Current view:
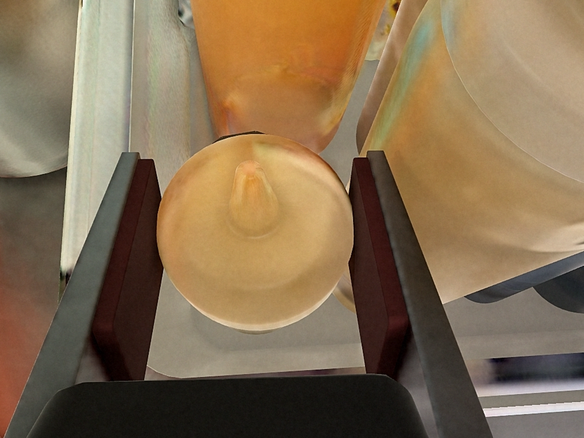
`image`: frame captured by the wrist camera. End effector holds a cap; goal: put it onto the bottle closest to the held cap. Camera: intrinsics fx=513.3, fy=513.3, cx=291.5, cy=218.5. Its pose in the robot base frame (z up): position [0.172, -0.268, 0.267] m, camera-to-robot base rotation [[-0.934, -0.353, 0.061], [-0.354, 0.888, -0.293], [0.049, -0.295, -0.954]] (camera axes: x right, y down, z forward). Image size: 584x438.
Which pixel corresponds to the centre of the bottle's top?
[250, 192]
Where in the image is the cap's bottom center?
[258, 239]
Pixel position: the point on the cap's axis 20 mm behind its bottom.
[254, 212]
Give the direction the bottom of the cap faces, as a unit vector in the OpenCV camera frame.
[-0.03, 0.31, 0.95]
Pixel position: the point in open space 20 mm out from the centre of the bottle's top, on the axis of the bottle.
[248, 162]
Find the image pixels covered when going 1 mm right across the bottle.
3.8
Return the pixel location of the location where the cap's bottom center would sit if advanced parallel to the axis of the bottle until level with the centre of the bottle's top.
[258, 251]
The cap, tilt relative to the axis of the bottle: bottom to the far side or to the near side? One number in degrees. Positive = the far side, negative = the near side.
-1
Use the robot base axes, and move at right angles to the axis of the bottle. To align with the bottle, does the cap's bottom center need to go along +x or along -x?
+x
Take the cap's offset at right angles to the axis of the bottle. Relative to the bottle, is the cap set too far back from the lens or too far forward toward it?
Too far forward toward the lens, 16 mm.
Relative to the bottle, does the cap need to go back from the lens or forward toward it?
Back from the lens, 16 mm.
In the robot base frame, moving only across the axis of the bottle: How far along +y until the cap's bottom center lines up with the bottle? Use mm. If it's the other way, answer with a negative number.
-14
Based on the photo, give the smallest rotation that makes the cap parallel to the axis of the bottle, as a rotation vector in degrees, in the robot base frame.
[0, -1, 0]
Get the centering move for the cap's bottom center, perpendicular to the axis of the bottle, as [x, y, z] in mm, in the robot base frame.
[8.0, -14.2, 0.0]
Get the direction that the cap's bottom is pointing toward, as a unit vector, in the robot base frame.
[-0.02, 0.00, -1.00]
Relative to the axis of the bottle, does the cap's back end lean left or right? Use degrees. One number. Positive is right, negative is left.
-1
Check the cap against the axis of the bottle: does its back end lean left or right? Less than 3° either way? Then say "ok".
ok
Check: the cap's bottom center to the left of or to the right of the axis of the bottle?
right
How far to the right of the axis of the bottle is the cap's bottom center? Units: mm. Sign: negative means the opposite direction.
1
